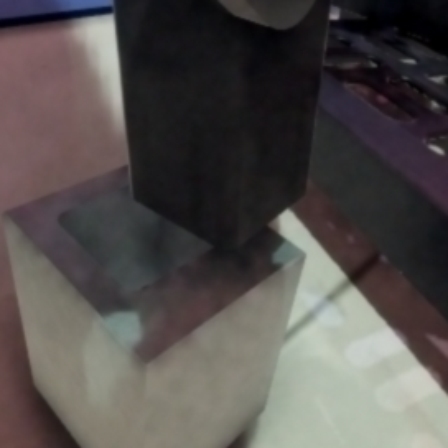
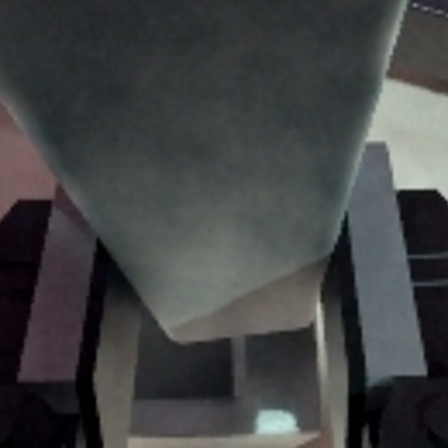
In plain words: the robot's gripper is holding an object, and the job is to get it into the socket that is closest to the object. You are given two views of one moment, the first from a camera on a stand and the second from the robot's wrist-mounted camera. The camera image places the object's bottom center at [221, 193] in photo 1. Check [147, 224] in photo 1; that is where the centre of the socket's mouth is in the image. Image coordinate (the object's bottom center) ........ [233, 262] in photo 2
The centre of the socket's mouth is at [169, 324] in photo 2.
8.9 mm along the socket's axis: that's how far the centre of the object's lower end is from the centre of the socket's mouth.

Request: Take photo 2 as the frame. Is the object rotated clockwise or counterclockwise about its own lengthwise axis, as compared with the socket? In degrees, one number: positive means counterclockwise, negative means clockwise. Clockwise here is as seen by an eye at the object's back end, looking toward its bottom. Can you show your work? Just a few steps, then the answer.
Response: Across its bottom, its midline runs from [159, 272] to [307, 253]
Matched to the socket, that would run from [159, 265] to [307, 259]
So it's rolled about 5° counterclockwise
=> 5

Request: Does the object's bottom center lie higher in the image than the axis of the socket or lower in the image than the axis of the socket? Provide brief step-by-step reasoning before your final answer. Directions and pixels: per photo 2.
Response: Bottom at [233, 262], socket at [169, 324]
Gap along the axis ≈ 8.9 mm
Pushed straight in, it lands at [229, 274]
Its miss has a component of 50.5 px up in the image
Scale that way ≈ 6.59 px/mm
Offset = 50.5 / 6.59 = 7.7 mm
=> Higher

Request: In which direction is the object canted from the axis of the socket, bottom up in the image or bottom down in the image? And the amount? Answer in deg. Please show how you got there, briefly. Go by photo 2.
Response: Bottom at [233, 262]
50 mm back along its center line: [220, 182]
If it were straight, that would be at [262, 167]
The difference has a component of 14.7 px down in the image
At about 9.3 px/mm, that's 14.7 / 9.3 = 1.6 mm
Its back end leans asin(1.6 / 50) = 2° that way, so its bottom points up in the image
=> 2° up

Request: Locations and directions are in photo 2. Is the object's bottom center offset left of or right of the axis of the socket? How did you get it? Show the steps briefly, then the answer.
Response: Bottom at [233, 262], socket at [169, 324]
Gap along the axis ≈ 8.9 mm
Pushed straight in, it lands at [229, 274]
Its miss has a component of 59.8 px right
Scale that way ≈ 6.68 px/mm
Offset = 59.8 / 6.68 = 9.0 mm
=> Right

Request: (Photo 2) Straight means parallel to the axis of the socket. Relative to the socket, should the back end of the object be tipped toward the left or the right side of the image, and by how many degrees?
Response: Toward the right side, 5 degrees

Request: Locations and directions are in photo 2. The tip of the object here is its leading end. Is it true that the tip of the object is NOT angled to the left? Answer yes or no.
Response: yes
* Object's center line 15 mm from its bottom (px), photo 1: [222, 109]
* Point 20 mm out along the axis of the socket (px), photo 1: [150, 122]
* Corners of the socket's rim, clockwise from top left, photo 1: [51, 216], [159, 172], [239, 232], [131, 295]
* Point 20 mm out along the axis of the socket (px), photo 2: [171, 302]
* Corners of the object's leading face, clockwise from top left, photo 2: [151, 200], [297, 181], [317, 326], [168, 345]
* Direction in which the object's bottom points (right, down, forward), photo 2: [0.06, 0.14, 0.99]
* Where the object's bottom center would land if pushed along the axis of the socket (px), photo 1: [216, 234]
